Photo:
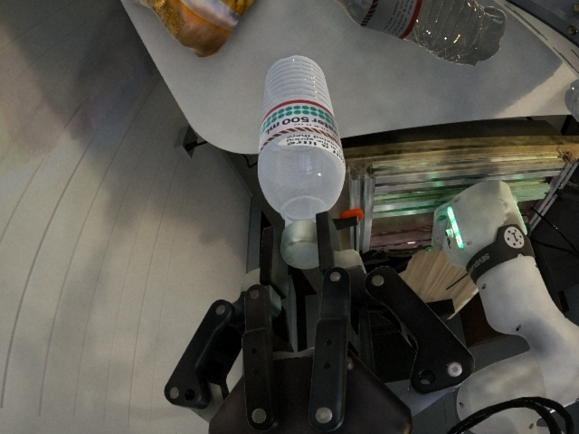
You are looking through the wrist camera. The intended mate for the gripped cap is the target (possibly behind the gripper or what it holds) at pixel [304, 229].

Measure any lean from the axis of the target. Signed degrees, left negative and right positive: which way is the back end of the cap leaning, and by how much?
-3.7°
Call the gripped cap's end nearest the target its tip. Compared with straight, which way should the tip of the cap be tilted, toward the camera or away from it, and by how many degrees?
Toward the camera, 13.0°
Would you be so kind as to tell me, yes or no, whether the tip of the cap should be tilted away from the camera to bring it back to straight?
No
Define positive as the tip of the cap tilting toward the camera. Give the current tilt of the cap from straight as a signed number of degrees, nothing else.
-13.0
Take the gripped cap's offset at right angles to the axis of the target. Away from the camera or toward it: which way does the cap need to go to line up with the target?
away
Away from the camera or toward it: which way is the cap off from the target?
toward
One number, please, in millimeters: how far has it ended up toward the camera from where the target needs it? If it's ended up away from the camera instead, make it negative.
+5.7 mm
